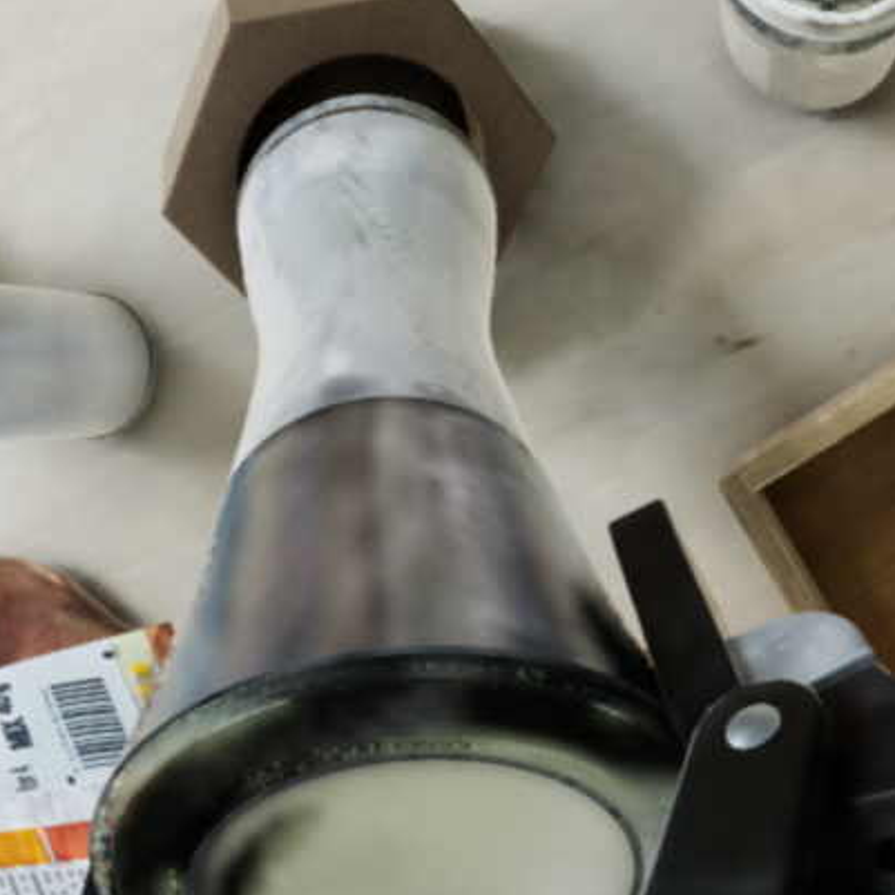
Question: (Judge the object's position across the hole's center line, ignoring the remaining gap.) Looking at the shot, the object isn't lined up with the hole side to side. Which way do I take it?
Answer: Right

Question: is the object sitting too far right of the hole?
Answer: no

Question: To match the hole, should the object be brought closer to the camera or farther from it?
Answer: Closer

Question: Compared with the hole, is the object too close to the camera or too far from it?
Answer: Too far

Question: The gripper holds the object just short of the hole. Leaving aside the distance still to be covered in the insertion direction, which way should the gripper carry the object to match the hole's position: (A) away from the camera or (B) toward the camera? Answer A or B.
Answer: B

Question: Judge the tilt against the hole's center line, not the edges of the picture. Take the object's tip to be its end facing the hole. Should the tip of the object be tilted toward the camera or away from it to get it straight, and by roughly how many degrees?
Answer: Toward the camera, 6°

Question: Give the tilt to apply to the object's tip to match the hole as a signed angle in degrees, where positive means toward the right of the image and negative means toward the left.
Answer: -6°
